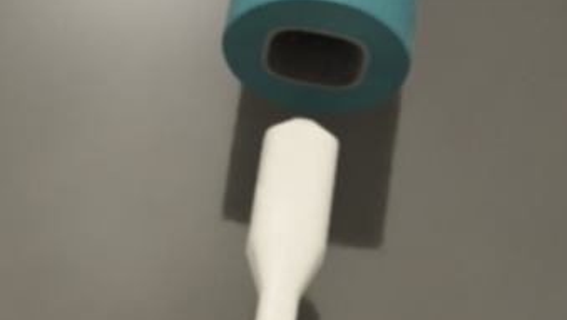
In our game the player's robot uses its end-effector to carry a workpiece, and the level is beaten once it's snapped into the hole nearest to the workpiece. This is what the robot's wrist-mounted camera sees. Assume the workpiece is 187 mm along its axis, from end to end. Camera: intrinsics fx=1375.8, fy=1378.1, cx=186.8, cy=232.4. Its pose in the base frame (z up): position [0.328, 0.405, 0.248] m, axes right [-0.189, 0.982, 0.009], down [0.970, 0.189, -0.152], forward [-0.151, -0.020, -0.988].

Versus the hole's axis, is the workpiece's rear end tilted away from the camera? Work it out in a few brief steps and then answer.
If it were straight, the workpiece would be seen about 56° from end-on
It's seen about 53° from end-on
Its rear end leans 56 - 53 = 3° toward the camera, so its leading end points away from the camera
Final answer: no

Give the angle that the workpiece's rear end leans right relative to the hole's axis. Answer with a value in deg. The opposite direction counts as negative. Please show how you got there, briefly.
Leading end at (303, 126)
30 mm back along its center line: (280, 284)
If it were straight, that would be at (276, 288)
The difference has a component of 3.2 px right
At about 6.61 px/mm, that's 3.2 / 6.61 = 0.5 mm
Its rear end leans asin(0.5 / 30) = 1° that way, so its leading end points left
Final answer: 1

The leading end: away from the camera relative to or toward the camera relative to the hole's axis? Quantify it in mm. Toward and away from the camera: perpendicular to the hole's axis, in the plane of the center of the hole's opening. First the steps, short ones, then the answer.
Leading end at (303, 126), hole at (314, 58)
Gap along the axis ≈ 9.9 mm
Pushed straight in, it lands at (311, 77)
Its miss has a component of 18.9 px away from the camera
Scale that way ≈ 3.65 px/mm
Offset = 18.9 / 3.65 = 5.2 mm
Final answer: 5.2 mm away

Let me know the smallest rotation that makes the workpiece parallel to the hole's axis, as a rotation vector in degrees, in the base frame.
[0, 3, -1]

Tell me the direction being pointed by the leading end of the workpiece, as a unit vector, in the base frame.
[-0.92, -0.01, -0.39]

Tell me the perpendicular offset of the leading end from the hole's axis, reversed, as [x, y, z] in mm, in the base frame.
[-1.8, -0.2, 4.9]
